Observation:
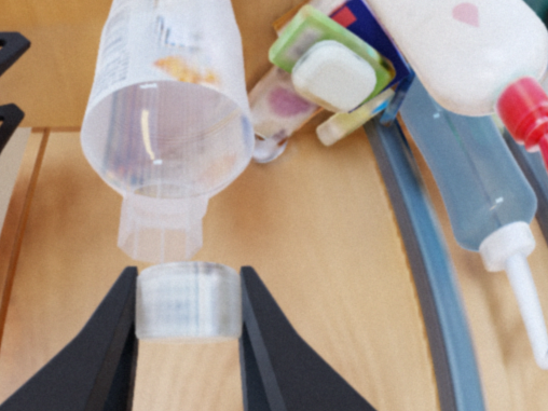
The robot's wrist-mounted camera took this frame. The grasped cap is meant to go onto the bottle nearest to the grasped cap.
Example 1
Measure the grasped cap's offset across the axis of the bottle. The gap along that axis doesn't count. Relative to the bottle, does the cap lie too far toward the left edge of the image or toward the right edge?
It lies too far toward the right edge.
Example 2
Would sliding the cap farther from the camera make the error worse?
Yes
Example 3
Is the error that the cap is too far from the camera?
Yes
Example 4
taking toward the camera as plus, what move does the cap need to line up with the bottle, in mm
+3.3 mm
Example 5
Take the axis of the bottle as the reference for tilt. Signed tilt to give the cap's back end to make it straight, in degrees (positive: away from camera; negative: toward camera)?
-11°
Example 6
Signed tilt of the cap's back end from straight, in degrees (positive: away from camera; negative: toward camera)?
+11°
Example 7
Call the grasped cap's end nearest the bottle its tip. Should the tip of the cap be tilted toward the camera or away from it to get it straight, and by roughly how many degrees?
Away from the camera, 11°
